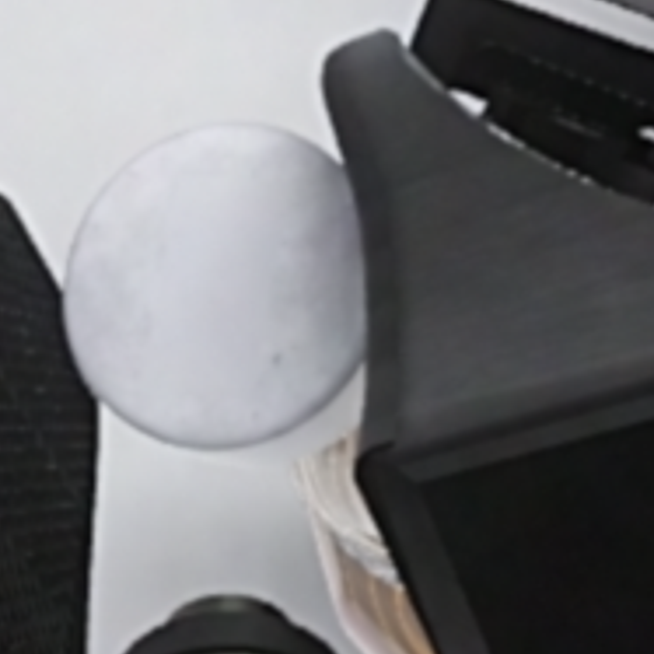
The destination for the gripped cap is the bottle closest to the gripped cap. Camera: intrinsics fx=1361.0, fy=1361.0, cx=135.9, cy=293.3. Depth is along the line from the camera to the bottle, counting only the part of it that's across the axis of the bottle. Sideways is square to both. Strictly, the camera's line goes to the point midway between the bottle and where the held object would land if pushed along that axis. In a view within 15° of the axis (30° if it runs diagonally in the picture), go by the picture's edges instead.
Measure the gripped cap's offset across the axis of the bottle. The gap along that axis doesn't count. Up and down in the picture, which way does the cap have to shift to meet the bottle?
Down
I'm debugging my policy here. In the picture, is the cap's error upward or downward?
Upward
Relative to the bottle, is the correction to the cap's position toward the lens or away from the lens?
Toward the lens
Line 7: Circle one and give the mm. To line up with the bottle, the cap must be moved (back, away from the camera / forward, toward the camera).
Forward, toward the camera, 16.5 mm
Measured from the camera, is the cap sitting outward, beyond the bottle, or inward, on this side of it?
Outward
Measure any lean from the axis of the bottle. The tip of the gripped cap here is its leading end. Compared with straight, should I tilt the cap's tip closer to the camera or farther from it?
Closer to the camera.
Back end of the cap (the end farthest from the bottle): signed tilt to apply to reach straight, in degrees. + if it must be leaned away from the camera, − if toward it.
7°
